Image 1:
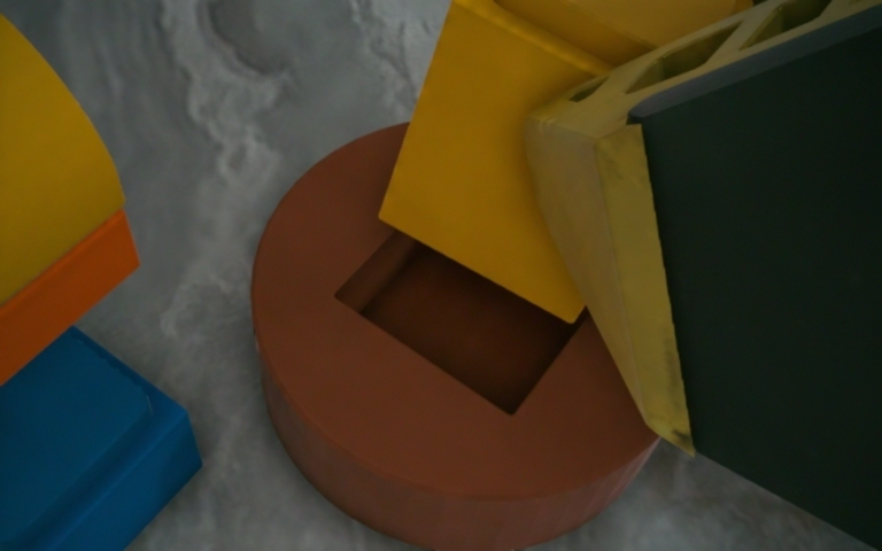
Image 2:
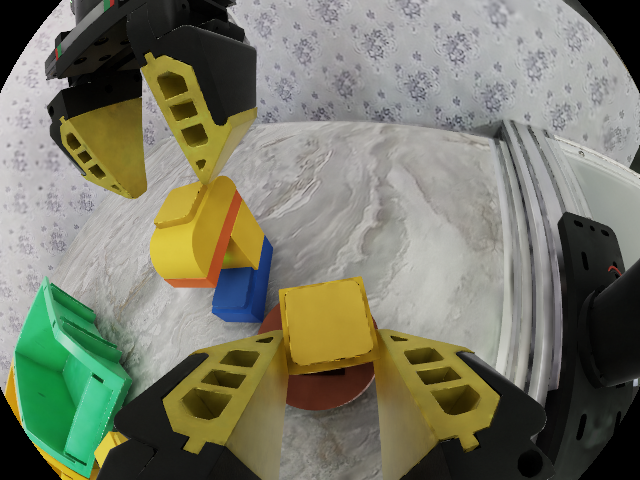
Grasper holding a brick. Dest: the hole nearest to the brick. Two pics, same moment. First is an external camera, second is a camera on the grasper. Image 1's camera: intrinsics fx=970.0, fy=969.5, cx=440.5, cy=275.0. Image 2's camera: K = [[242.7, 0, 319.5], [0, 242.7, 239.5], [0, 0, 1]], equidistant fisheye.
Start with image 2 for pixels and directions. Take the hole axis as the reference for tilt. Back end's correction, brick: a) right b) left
b
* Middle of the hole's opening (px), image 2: [314, 345]
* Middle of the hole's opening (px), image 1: [481, 282]
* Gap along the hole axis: 8.7 mm
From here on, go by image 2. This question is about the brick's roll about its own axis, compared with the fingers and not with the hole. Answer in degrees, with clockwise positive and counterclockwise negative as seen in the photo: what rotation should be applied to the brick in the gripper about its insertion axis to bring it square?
+9.9°
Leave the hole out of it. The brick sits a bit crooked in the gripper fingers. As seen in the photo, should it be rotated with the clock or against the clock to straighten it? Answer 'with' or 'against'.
with
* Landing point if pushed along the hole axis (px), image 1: [505, 239]
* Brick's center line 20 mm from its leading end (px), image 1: [560, 109]
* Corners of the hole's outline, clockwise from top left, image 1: [455, 167], [623, 268], [511, 417], [332, 296]
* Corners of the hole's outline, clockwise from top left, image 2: [287, 318], [344, 316], [344, 375], [283, 374]
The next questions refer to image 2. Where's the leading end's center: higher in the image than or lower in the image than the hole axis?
Higher
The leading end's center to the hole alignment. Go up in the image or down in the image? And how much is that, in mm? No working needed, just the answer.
1.4 mm down
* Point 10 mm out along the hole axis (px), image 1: [489, 244]
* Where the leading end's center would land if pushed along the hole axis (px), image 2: [331, 342]
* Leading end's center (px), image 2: [328, 338]
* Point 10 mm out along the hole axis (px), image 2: [309, 341]
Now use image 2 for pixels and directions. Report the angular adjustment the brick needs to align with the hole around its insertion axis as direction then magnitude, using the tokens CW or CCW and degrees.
CW 9.6
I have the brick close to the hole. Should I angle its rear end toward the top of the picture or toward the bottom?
Top
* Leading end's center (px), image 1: [513, 205]
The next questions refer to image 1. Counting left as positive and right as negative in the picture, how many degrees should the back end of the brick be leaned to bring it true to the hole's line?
9.3°
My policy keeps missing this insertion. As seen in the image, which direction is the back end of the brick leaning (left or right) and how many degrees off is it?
Right, 9.3 degrees
